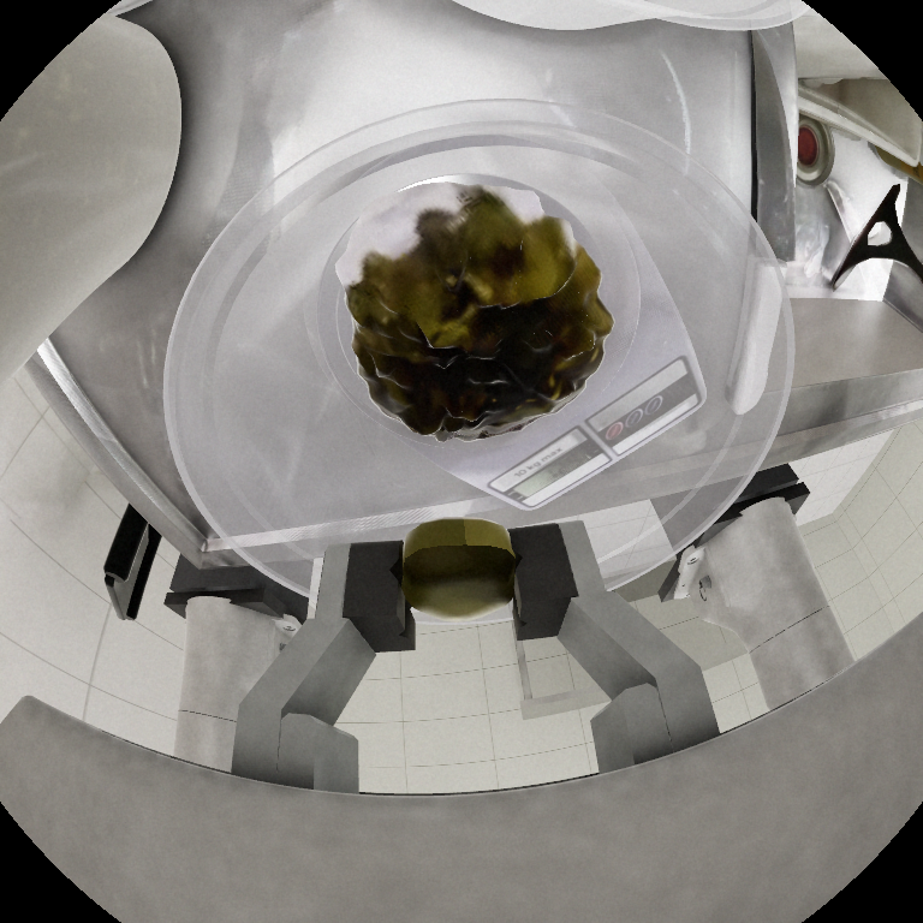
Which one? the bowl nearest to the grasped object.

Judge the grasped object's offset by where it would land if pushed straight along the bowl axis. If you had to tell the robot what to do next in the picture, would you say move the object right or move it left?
I'd say move it right.
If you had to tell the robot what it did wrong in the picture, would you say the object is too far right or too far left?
I'd say it's too far left.
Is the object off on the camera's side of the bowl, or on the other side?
the camera's side
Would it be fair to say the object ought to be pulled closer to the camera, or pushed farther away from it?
pushed
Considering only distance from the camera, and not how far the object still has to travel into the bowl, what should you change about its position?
Move it farther from the camera
